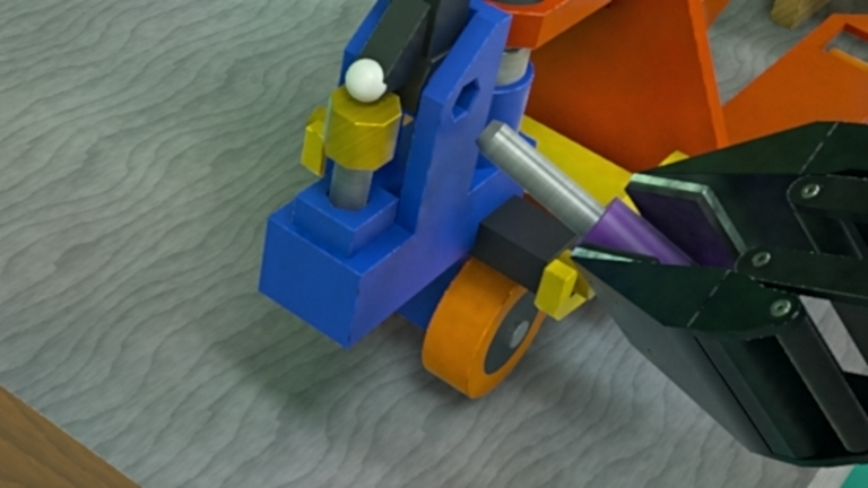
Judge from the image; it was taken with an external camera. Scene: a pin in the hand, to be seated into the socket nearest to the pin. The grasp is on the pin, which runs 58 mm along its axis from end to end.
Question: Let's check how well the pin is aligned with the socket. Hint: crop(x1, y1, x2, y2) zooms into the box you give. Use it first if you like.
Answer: crop(410, 30, 590, 210)
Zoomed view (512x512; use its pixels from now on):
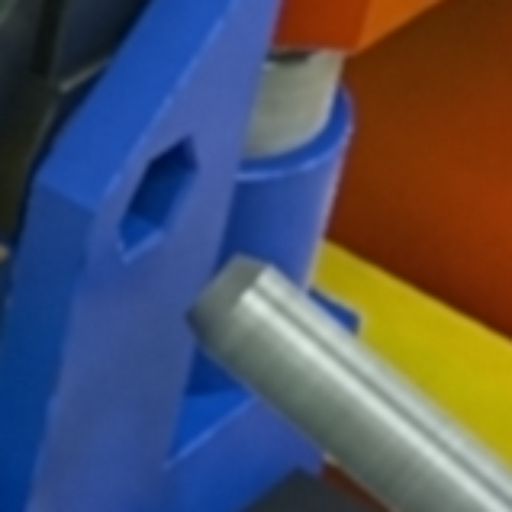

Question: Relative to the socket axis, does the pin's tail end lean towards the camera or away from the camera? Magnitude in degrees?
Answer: Away, 19.9°

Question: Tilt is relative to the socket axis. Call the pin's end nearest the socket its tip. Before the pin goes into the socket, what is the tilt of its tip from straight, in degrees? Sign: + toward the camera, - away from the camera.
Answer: +19.9°

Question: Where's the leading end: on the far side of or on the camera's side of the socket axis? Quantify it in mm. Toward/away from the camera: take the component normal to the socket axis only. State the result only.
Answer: Far side, 6.3 mm

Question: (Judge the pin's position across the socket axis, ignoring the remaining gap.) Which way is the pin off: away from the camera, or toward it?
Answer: away
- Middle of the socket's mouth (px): [157, 198]
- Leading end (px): [209, 285]
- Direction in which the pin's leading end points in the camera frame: [-0.76, -0.65, -0.01]
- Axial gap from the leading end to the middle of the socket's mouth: 4.5 mm
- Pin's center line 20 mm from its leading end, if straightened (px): [433, 415]
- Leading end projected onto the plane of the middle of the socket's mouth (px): [160, 256]
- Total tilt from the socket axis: 22.3°
